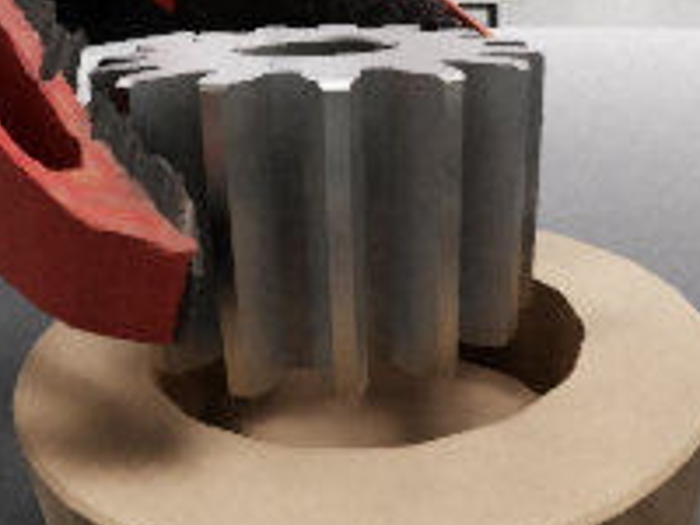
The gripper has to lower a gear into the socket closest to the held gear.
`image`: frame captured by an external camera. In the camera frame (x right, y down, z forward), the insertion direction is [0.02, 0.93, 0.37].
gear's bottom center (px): (324, 291)
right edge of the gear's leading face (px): (524, 282)
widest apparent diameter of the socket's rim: 439 px
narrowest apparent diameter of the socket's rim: 200 px
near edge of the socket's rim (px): (380, 449)
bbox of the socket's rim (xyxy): [148, 247, 584, 448]
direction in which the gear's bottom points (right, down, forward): [-0.01, 0.92, 0.39]
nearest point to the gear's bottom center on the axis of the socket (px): (362, 298)
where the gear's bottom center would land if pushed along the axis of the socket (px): (326, 315)
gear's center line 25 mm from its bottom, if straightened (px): (309, 47)

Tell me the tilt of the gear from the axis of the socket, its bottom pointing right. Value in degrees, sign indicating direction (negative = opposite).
-1.4

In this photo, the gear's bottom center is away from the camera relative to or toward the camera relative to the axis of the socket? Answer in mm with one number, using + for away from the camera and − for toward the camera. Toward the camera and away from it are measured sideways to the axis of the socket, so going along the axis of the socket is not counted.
+3

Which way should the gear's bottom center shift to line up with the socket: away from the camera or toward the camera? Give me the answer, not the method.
toward

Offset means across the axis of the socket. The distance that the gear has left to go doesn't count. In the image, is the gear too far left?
Yes

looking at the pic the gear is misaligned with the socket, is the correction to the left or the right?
to the right

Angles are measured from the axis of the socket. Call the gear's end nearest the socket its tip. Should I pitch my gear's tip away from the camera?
No.
